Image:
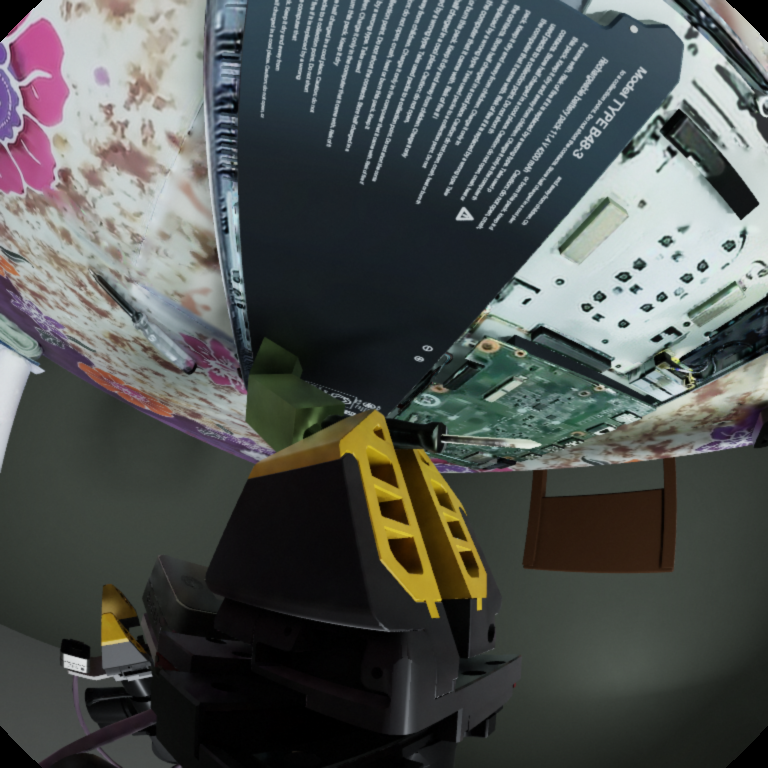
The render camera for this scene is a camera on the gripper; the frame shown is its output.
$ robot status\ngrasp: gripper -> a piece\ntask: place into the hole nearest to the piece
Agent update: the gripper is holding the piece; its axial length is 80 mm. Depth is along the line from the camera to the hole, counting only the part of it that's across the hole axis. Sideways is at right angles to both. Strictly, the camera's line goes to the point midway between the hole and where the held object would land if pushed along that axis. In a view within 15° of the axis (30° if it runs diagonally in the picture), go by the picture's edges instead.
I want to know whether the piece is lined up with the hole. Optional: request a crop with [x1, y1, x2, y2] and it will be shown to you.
[270, 370, 370, 470]
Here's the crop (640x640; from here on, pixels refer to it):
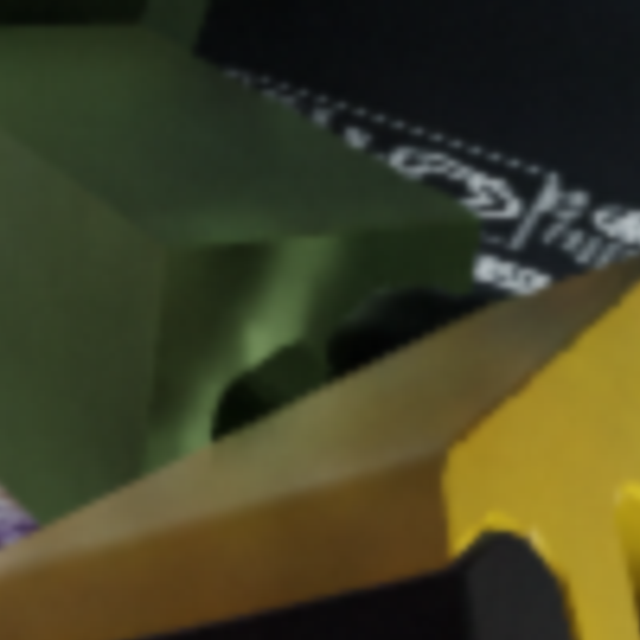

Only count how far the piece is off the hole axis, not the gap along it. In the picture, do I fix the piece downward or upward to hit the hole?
Fix it downward in the picture.

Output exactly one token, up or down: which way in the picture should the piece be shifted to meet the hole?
down

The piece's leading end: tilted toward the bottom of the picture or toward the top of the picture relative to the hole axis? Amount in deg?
17° down

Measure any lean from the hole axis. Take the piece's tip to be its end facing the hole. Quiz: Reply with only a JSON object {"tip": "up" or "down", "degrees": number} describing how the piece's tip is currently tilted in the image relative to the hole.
{"tip": "down", "degrees": 17}
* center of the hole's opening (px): [285, 428]
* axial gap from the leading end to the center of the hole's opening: 3.8 mm
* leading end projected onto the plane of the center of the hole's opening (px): [333, 344]
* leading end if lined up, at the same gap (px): [319, 453]
